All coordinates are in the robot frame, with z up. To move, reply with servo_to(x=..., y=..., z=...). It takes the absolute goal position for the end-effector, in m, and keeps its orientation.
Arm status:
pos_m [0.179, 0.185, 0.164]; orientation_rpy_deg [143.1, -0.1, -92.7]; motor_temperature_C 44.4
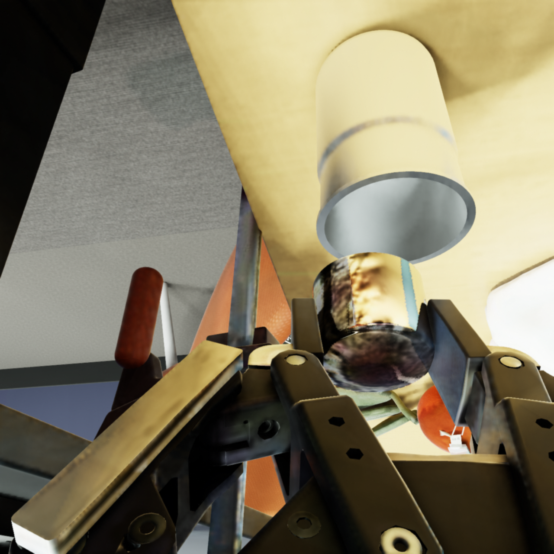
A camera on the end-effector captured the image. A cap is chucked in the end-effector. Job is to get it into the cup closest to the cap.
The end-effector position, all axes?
[0.179, 0.185, 0.164]
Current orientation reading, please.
[143.1, -0.1, -92.7]
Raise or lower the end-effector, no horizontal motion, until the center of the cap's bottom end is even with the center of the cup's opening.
servo_to(x=0.179, y=0.185, z=0.136)
